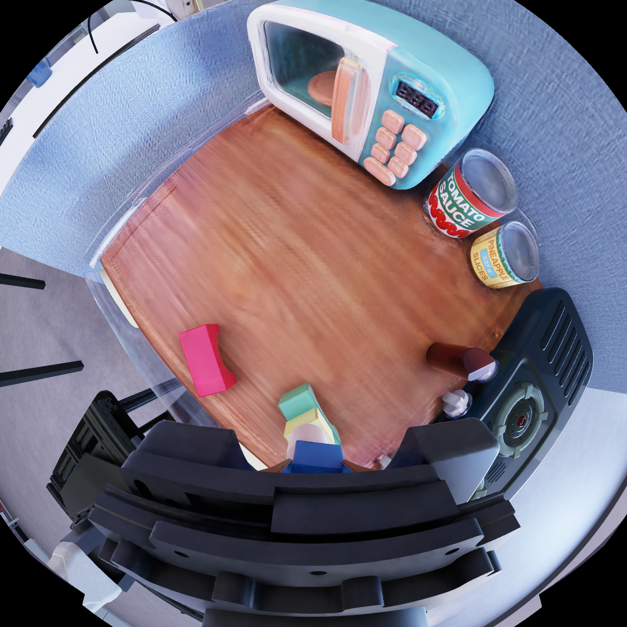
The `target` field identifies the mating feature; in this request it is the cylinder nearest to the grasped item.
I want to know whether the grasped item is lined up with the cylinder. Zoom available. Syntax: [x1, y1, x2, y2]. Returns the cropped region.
[260, 410, 360, 510]
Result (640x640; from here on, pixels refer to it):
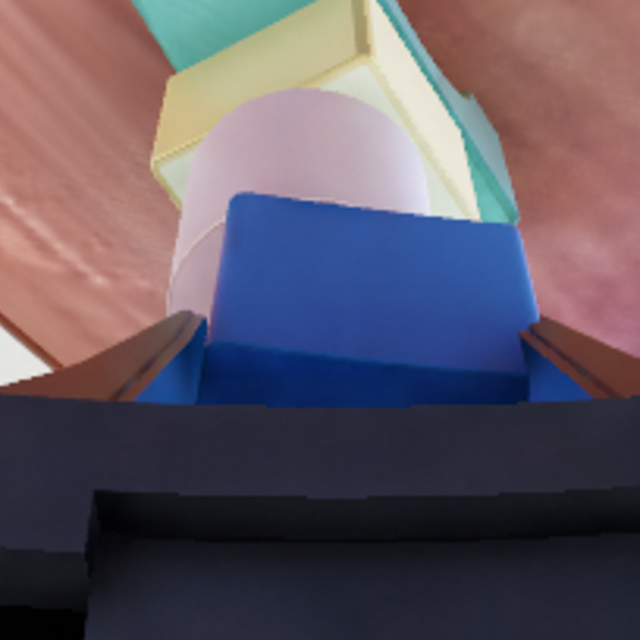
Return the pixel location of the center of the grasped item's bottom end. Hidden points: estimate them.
(354, 327)
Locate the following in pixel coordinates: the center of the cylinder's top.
(305, 316)
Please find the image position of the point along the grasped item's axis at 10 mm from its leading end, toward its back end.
(356, 379)
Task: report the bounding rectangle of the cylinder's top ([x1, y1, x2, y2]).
[166, 198, 444, 425]
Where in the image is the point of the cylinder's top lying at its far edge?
(307, 426)
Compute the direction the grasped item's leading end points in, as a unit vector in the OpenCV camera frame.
[-0.01, 0.02, 1.00]
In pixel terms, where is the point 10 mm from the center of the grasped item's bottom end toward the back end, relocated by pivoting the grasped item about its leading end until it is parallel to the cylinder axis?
(357, 378)
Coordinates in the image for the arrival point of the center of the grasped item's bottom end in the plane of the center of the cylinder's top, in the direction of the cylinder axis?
(354, 312)
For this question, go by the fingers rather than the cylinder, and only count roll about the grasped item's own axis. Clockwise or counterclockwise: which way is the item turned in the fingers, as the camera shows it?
clockwise
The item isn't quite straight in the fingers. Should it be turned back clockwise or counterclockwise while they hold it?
It should be turned back counterclockwise, 8.6 degrees.
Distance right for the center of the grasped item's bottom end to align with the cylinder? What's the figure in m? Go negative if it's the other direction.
-0.0050
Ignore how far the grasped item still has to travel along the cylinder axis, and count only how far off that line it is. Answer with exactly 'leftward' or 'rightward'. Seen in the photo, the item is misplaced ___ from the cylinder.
rightward
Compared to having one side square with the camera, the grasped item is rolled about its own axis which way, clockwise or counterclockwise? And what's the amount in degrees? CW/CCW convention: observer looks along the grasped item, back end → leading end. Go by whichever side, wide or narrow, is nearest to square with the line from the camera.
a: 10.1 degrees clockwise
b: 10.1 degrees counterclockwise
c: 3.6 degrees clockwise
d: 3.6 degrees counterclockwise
a
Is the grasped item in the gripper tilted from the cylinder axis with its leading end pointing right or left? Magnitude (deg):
right, 0.6 degrees
